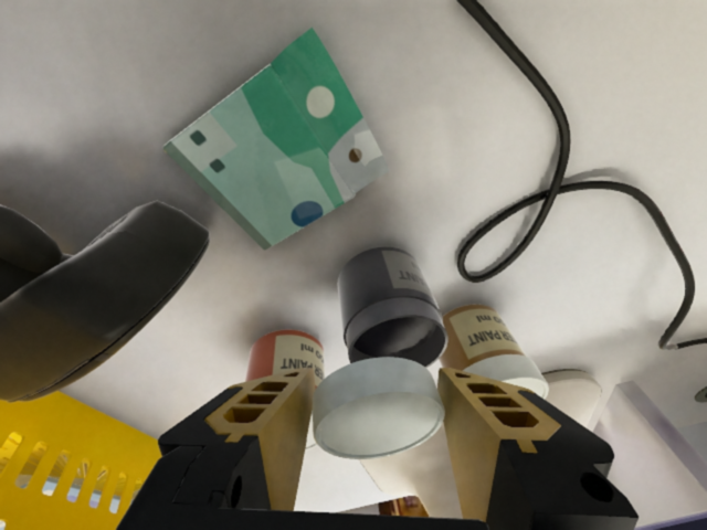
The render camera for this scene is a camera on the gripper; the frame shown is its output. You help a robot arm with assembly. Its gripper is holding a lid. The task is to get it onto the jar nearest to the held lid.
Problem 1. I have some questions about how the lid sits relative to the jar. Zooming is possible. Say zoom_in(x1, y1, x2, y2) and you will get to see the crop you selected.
zoom_in(220, 170, 530, 480)
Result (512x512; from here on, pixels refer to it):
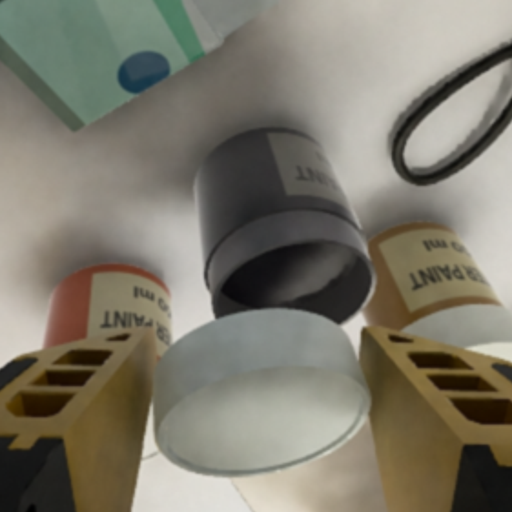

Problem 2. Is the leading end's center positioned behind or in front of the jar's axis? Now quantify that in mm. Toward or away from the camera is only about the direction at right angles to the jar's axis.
behind, 4 mm

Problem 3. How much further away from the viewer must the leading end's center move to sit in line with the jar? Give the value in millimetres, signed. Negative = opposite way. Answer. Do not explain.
-4

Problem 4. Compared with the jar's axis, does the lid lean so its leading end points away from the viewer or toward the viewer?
away

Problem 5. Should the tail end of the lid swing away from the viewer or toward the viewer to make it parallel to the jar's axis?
away

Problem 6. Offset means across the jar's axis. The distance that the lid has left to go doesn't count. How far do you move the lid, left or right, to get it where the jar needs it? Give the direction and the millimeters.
16 mm right

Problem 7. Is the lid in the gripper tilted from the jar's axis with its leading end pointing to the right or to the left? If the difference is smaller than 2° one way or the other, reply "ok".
ok

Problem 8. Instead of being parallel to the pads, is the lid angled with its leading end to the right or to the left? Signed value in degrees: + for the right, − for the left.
-9.7

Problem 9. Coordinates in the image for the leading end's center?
(254, 371)

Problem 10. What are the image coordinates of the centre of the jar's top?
(294, 296)

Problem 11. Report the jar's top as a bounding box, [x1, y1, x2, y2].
[211, 239, 376, 344]

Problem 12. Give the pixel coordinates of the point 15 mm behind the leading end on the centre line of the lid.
(264, 427)

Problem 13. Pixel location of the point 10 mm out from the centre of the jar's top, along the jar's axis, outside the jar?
(302, 326)

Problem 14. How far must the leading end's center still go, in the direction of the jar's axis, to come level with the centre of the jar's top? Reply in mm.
18 mm

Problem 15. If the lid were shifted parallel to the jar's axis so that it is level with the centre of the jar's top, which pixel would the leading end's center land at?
(244, 315)
